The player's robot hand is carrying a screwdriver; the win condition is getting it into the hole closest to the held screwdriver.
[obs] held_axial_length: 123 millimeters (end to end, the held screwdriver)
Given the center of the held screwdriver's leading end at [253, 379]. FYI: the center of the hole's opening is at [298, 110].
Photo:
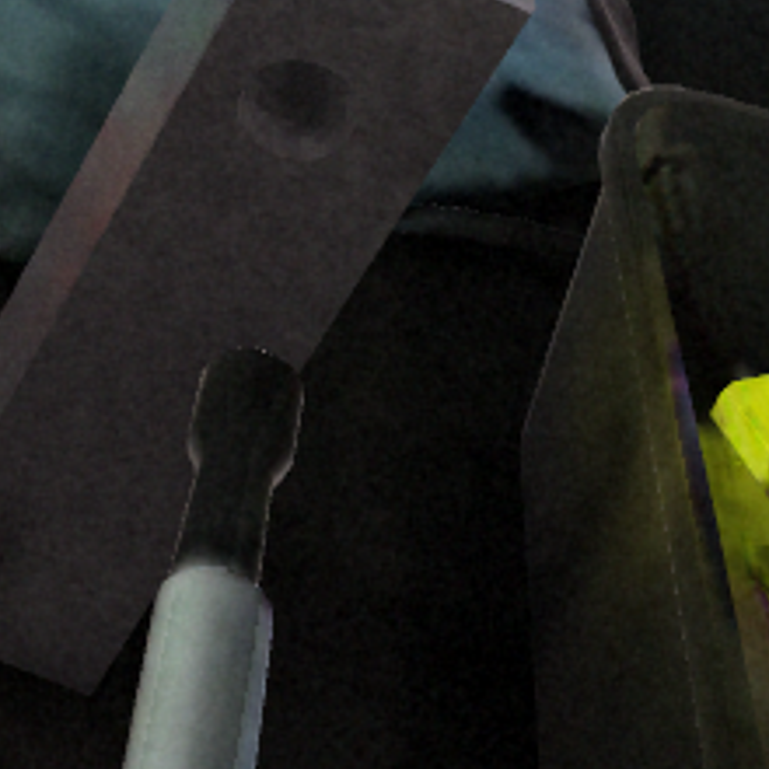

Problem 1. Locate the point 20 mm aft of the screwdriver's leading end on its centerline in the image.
[200, 716]

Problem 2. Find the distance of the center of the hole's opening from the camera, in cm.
12.5 cm

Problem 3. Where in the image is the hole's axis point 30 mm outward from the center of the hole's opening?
[267, 428]

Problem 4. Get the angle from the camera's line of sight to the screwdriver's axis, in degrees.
49°

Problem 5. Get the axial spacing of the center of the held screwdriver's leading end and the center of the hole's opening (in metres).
0.0264 m

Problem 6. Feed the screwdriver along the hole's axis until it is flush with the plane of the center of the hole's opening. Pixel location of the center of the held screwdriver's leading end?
[283, 109]

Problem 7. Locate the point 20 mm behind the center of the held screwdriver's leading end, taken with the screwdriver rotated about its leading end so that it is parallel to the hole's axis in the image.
[218, 693]

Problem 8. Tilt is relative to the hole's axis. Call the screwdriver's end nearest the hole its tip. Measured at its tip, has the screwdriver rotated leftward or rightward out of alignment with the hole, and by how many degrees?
Rightward, 2°

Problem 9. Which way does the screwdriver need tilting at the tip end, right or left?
Left

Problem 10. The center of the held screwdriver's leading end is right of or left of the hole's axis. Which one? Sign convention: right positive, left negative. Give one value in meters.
-0.0011

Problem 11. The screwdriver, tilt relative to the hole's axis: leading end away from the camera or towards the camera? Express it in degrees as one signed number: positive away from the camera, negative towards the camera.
-5

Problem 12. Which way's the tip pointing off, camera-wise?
Toward the camera.
